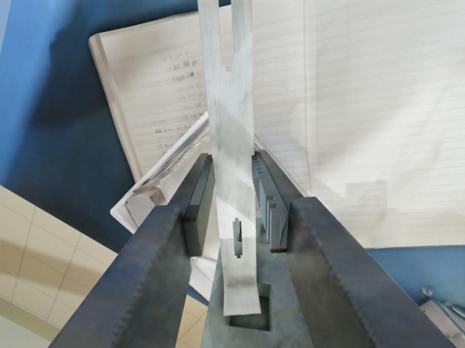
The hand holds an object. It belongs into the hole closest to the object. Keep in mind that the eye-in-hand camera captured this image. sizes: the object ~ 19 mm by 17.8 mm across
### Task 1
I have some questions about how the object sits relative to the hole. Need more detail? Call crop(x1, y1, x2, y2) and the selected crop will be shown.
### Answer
crop(140, 168, 320, 348)
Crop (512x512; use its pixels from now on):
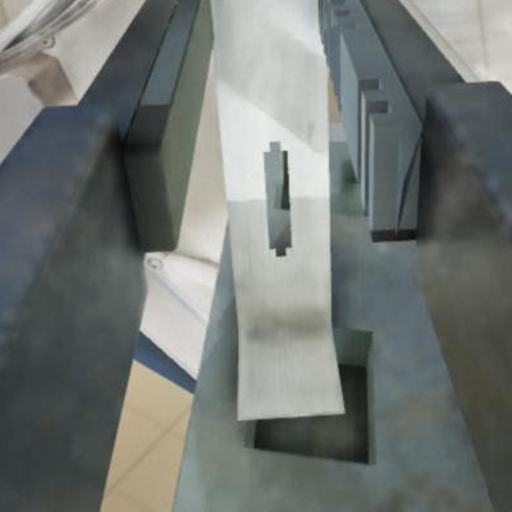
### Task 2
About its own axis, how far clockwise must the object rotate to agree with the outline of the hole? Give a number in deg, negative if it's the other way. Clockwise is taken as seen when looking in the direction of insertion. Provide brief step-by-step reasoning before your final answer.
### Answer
Across its leading end, its midline runs from [238, 373] to [337, 367]
Matched to the hole, that would run from [239, 365] to [338, 374]
So it's rolled about 9° counterclockwise
Answer: 9
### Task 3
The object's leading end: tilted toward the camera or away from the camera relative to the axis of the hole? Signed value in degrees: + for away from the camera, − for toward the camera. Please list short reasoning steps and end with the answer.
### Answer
Leading end at [288, 370]
50 mm back along its center line: [275, 146]
If it were straight, that would be at [280, 224]
The difference has a component of 87.3 px away from the camera
At about 5.71 px/mm, that's 87.3 / 5.71 = 15.3 mm
Its rear end leans asin(15.3 / 50) = 18° that way, so its leading end points toward the camera
Answer: -18
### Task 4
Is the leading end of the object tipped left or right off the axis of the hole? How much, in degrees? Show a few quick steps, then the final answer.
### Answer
Leading end at [288, 370]
50 mm back along its center line: [275, 146]
If it were straight, that would be at [280, 224]
The difference has a component of 6.4 px left
At about 6.71 px/mm, that's 6.4 / 6.71 = 1.0 mm
Its rear end leans asin(1.0 / 50) = 1° that way, so its leading end points right
Answer: Right, 1 degree
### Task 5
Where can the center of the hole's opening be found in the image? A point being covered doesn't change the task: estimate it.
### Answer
[312, 385]
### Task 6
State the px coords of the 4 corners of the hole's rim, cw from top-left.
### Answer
[259, 319], [372, 331], [376, 465], [244, 447]
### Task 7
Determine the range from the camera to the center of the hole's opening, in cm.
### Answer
13.4 cm
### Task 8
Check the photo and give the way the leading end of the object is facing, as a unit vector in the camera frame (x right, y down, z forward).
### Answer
[0.05, 0.94, 0.35]
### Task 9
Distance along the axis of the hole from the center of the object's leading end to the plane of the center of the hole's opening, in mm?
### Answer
7.5 mm
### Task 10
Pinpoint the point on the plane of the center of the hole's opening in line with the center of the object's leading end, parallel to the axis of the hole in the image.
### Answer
[288, 384]
